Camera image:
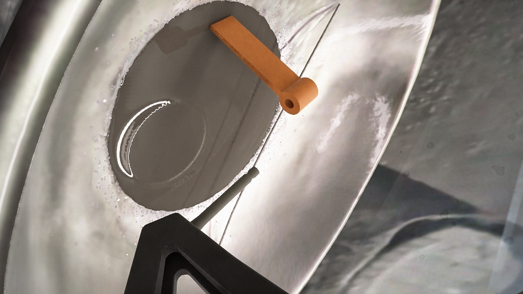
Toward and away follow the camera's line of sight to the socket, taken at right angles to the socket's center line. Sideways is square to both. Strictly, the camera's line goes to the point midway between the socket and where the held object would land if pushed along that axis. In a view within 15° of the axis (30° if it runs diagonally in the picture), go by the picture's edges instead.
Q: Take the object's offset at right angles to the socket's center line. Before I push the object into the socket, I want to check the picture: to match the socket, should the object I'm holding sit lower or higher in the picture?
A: higher
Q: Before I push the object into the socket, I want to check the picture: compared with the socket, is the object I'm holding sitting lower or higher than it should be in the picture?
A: lower
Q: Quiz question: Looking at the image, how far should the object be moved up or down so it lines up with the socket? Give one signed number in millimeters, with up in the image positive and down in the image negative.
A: +14.7 mm
